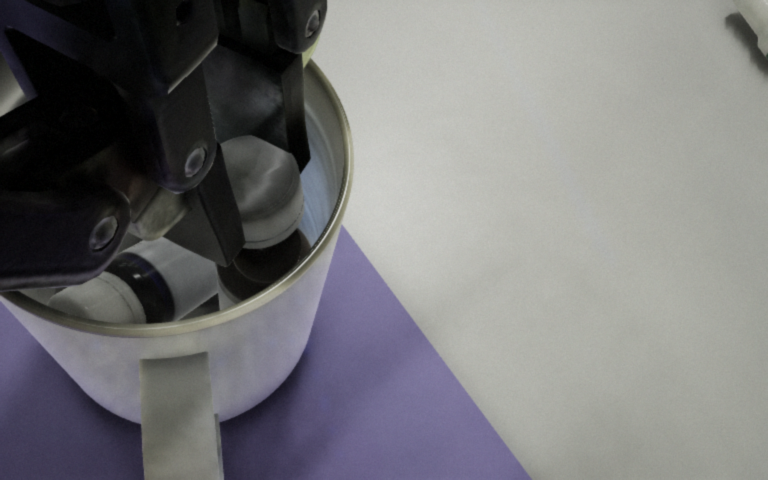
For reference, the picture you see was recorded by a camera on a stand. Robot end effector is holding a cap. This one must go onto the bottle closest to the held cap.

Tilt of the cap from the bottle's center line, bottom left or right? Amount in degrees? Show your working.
Bottom at (257, 207)
10 mm back along its center line: (250, 183)
If it were straight, that would be at (257, 184)
The difference has a component of 7.3 px left
At about 4.81 px/mm, that's 7.3 / 4.81 = 1.5 mm
Its top leans asin(1.5 / 10) = 9° that way, so its bottom points right
Final answer: 9 degrees right
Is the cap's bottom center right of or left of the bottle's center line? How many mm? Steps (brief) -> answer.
Bottom at (257, 207), bottle at (266, 243)
Gap along the axis ≈ 8.3 mm
Pushed straight on, it lands at (256, 223)
Its miss has a component of 11.2 px left
Scale that way ≈ 4.32 px/mm
Offset = 11.2 / 4.32 = 2.6 mm
Final answer: 2.6 mm left
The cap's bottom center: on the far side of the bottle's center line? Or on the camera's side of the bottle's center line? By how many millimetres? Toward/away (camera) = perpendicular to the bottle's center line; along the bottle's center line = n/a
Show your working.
Bottom at (257, 207), bottle at (266, 243)
Gap along the axis ≈ 8.3 mm
Pushed straight on, it lands at (256, 223)
Its miss has a component of 19.3 px away from the camera
Scale that way ≈ 3.82 px/mm
Offset = 19.3 / 3.82 = 5.1 mm
Final answer: 5.1 mm to the far side
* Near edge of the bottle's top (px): (265, 275)
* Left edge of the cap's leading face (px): (209, 208)
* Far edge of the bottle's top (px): (268, 213)
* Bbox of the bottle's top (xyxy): [231, 213, 301, 275]
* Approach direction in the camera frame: [-0.19, 0.43, 0.88]
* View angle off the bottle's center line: 25 degrees
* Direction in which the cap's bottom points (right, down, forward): [-0.03, 0.46, 0.89]
